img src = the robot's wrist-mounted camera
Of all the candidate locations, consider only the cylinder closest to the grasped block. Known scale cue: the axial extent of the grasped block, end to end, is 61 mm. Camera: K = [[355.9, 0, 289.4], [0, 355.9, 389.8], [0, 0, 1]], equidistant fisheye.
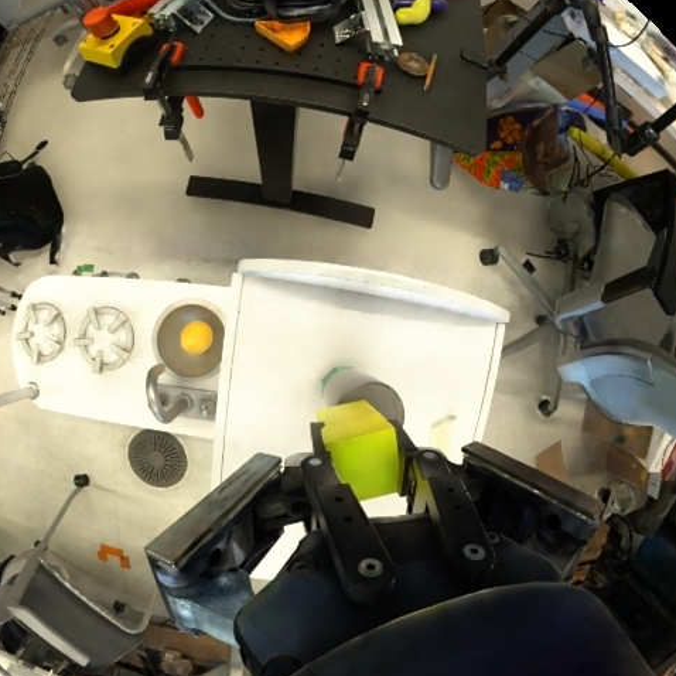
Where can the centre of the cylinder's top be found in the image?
(370, 419)

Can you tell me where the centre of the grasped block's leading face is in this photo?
(344, 429)

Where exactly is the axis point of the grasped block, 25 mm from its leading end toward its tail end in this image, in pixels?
(351, 442)

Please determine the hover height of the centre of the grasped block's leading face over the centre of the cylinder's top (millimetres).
3.5

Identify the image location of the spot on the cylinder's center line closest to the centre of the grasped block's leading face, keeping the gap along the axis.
(372, 421)

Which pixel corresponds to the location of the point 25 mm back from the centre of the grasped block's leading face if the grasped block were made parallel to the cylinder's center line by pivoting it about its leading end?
(352, 444)

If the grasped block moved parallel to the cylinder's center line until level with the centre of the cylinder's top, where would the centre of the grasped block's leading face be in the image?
(343, 427)

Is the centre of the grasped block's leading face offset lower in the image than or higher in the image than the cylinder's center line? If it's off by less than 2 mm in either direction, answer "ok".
lower

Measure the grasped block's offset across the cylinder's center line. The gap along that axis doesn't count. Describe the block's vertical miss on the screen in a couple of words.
Too far down

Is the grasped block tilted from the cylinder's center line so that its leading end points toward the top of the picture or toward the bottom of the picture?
down

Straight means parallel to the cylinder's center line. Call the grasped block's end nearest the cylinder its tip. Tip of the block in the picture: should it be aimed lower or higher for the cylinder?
higher

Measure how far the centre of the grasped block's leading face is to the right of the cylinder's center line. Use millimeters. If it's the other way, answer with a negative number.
-16.1

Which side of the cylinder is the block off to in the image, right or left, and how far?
Left, 16.1 mm

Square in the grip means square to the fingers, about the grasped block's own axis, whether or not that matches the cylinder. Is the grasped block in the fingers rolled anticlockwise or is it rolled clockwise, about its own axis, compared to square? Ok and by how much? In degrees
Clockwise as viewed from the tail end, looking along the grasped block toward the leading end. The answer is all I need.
11 deg anticlockwise
